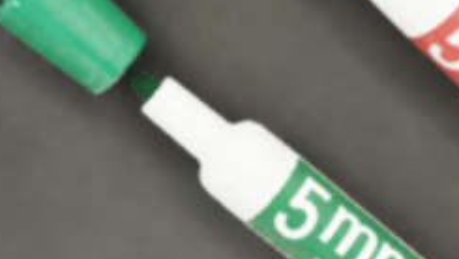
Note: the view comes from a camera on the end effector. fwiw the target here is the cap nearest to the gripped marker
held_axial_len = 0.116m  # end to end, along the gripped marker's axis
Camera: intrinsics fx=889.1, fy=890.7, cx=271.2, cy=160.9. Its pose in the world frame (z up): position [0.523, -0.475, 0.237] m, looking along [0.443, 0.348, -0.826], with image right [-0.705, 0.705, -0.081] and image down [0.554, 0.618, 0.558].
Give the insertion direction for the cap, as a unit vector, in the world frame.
[0.00, -1.00, 0.00]
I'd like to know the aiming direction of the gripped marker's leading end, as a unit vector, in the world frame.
[0.10, -0.99, -0.13]
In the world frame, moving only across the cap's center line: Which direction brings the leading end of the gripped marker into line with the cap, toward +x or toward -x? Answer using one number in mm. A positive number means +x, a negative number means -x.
1.6
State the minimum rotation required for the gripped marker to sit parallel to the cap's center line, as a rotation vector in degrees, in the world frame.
[-7, 0, -6]
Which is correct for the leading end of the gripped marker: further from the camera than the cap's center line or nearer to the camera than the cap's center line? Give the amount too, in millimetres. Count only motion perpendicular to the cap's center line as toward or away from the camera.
Can't tell exactly from this view: somewhere between 12.0 mm nearer and 2.0 mm nearer. I'd look again from closer, or from another side.
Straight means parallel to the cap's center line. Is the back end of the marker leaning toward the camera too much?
Yes
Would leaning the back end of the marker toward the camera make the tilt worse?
Yes
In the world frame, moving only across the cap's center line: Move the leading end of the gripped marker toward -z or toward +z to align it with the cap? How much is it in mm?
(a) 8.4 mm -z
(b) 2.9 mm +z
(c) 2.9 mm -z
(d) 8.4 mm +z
c
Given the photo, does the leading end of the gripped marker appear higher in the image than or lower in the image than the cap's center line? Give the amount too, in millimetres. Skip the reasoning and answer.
0.0 mm
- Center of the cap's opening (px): [121, 65]
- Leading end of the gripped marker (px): [133, 76]
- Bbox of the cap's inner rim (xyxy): [98, 39, 144, 91]
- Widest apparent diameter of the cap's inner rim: 69 px
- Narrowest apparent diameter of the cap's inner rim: 11 px
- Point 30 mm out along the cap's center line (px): [231, 159]
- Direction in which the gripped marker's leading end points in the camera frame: [-0.76, -0.63, -0.19]
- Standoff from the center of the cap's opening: 2.6 mm
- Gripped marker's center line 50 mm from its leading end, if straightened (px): [310, 228]
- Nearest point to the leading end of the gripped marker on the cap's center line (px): [131, 74]
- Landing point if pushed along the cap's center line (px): [123, 67]
